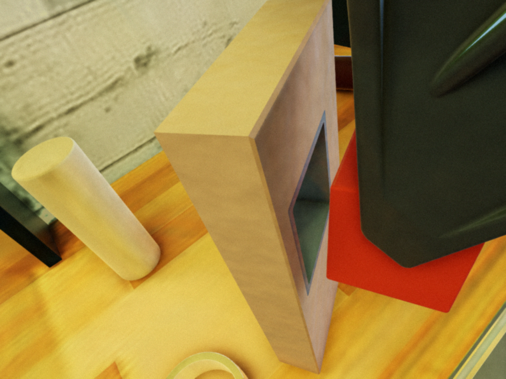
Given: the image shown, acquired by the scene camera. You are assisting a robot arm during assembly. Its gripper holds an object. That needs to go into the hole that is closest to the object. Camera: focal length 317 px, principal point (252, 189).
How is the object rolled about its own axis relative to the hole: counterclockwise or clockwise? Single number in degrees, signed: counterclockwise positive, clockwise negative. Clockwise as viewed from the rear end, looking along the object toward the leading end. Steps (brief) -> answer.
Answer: Across its leading end, its midline runs from (338, 239) to (345, 148)
Matched to the hole, that would run from (339, 233) to (343, 154)
So it's rolled about 8° clockwise
Final answer: -8
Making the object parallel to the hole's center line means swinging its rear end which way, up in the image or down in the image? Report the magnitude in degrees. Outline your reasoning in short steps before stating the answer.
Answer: Leading end at (341, 199)
10 mm back along its center line: (382, 207)
If it were straight, that would be at (382, 204)
The difference has a component of 3.3 px down in the image
At about 4.04 px/mm, that's 3.3 / 4.04 = 0.8 mm
Its rear end leans asin(0.8 / 10) = 5° that way, so its leading end points up in the image
Final answer: 5° up
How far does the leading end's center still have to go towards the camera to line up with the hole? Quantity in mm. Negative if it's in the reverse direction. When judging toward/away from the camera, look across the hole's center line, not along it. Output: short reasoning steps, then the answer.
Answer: Leading end at (341, 199), hole at (316, 205)
Gap along the axis ≈ 8.0 mm
Pushed straight in, it lands at (310, 196)
Its miss has a component of 6.5 px towards the camera
Scale that way ≈ 0.78 px/mm
Offset = 6.5 / 0.78 = 8.3 mm
Final answer: -8.3
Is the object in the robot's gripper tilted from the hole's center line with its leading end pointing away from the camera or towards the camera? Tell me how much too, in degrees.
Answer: 0°
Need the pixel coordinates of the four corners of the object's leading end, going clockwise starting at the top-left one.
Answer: (357, 119), (348, 207), (324, 279), (329, 186)
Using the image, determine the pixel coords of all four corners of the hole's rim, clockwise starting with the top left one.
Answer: (323, 121), (330, 203), (308, 285), (292, 210)
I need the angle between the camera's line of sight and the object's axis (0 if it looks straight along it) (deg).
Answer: 83
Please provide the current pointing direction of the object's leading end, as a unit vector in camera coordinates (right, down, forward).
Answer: [-0.90, -0.18, 0.39]
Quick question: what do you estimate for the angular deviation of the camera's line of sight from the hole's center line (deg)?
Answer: 78
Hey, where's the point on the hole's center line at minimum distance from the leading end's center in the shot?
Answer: (344, 209)
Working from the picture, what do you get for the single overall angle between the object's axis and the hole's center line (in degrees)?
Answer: 5
